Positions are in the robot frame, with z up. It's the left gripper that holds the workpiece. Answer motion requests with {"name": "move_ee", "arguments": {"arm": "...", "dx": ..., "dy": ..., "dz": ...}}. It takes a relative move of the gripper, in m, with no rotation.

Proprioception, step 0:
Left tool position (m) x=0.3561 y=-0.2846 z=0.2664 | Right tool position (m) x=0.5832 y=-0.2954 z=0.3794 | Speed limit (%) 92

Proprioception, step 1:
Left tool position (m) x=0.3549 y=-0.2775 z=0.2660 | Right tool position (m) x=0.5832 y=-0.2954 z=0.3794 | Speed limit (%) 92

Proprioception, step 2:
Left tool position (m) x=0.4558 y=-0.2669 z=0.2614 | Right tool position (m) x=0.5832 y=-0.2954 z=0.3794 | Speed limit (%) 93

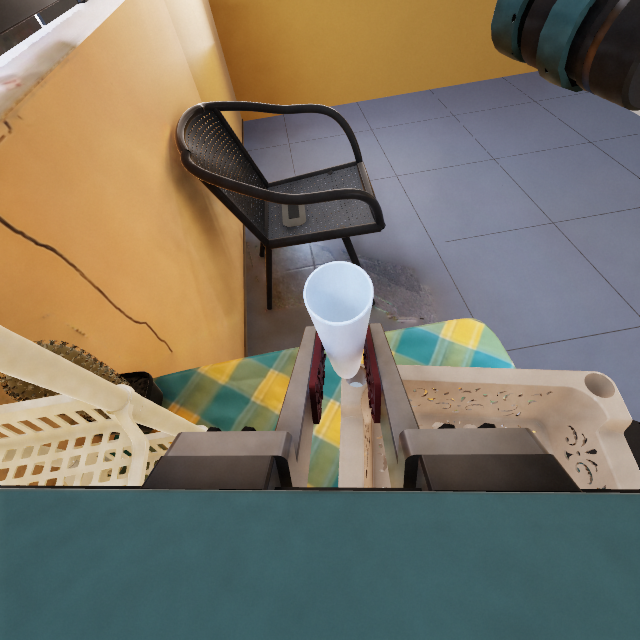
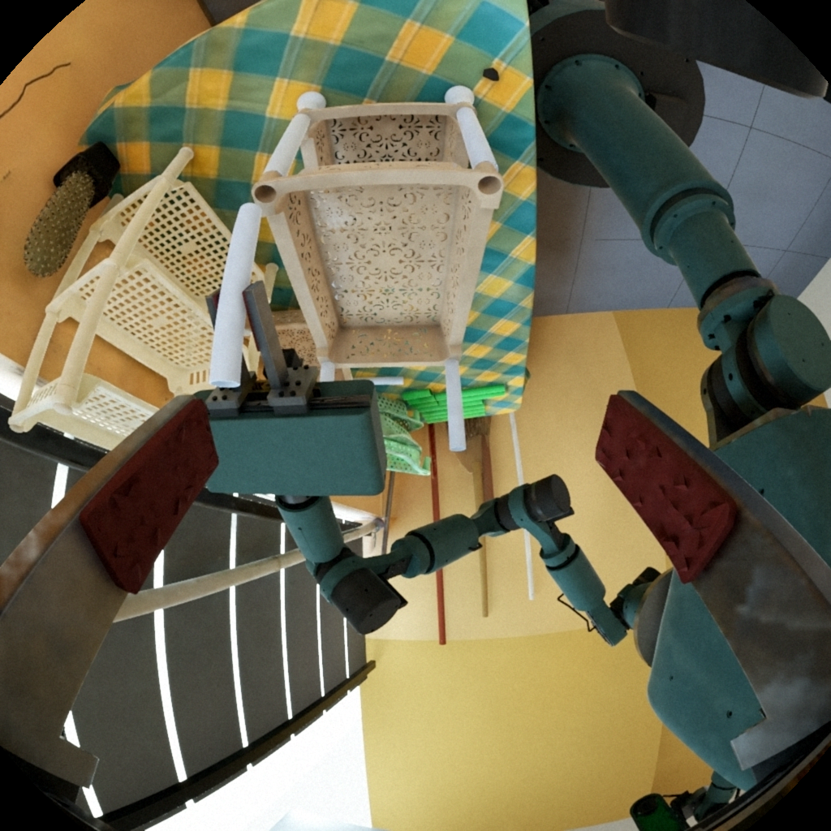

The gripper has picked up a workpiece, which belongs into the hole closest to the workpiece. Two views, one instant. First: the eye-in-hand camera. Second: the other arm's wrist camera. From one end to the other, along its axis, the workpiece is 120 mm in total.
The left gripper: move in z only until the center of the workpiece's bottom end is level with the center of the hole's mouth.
{"name": "move_ee", "arguments": {"arm": "left", "dx": 0.0000, "dy": 0.0000, "dz": -0.0162}}

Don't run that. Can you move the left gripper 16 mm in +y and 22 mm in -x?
{"name": "move_ee", "arguments": {"arm": "left", "dx": -0.0220, "dy": 0.0160, "dz": 0.0000}}
